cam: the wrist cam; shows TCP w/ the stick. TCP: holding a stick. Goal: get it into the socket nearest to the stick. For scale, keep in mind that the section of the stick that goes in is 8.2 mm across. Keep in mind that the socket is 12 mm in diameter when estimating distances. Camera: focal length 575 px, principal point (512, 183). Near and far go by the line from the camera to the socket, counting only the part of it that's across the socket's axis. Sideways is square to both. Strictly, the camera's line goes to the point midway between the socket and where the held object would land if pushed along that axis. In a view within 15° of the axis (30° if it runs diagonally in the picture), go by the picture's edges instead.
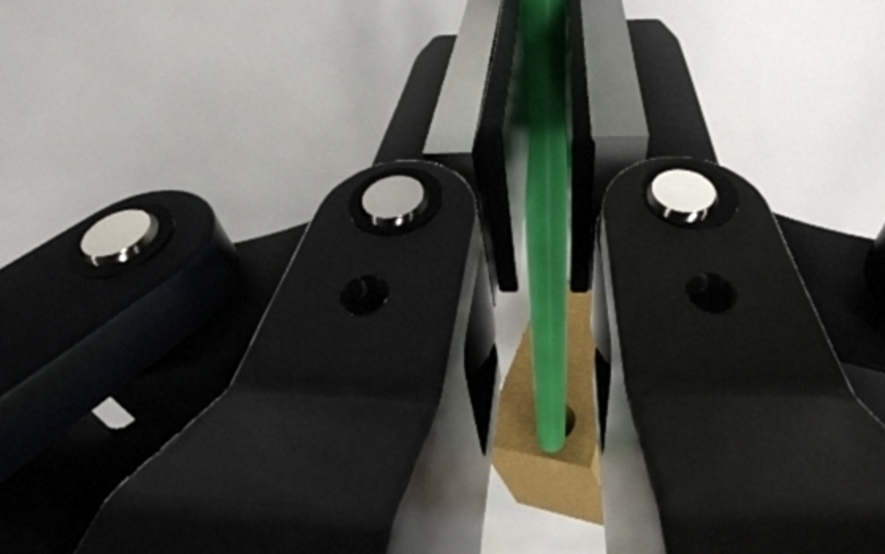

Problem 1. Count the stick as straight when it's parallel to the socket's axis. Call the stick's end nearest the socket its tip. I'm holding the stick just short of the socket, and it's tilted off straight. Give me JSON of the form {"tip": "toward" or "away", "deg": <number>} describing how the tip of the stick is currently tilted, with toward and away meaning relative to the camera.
{"tip": "away", "deg": 11}
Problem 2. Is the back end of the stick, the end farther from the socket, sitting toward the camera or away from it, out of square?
Toward the camera
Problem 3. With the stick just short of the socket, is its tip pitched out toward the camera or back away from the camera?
Back away from the camera
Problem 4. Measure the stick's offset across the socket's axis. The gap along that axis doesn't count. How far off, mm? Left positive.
3.5 mm
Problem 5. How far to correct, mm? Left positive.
-3.5 mm
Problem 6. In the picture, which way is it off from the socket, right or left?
left
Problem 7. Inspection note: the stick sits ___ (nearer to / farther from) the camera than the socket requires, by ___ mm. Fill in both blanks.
Nearer to, 6.7 mm
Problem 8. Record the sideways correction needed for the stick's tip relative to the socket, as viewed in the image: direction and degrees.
Right, 11°
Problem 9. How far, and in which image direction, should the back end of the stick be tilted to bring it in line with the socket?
11° to the left
